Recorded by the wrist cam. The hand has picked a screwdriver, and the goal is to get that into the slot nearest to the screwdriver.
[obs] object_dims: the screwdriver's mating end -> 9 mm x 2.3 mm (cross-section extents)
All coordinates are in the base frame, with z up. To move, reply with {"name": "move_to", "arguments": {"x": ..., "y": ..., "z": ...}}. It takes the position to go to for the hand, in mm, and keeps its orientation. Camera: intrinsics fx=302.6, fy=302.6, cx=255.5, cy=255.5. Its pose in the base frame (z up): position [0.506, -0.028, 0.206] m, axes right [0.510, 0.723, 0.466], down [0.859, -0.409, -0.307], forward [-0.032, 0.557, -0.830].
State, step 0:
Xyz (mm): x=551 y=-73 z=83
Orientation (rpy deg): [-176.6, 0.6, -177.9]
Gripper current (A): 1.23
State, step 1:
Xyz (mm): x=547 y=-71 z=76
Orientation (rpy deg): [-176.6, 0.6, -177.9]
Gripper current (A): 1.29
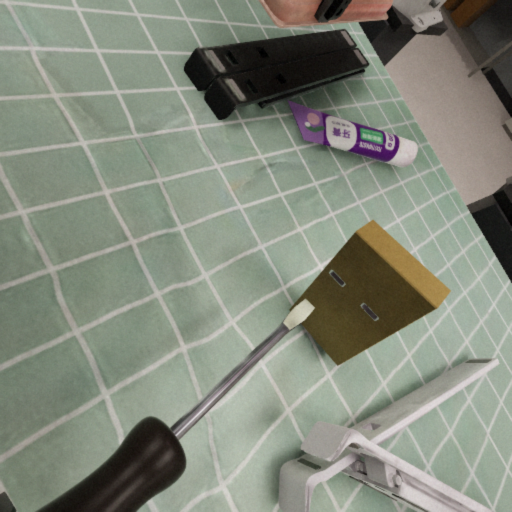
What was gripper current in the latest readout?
1.29 A
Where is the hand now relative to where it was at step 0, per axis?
x=-4 y=2 z=-7
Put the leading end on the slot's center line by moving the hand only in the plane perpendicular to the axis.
{"name": "move_to", "arguments": {"x": 545, "y": -71, "z": 78}}
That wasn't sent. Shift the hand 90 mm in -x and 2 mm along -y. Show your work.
Now at x=547 y=-71 z=76
Move by x=-90 y=-2 z=0
x: 547 - 90 = 457
y: -71 - 2 = -73
z: 76 + 0 = 76
So: {"name": "move_to", "arguments": {"x": 457, "y": -73, "z": 76}}
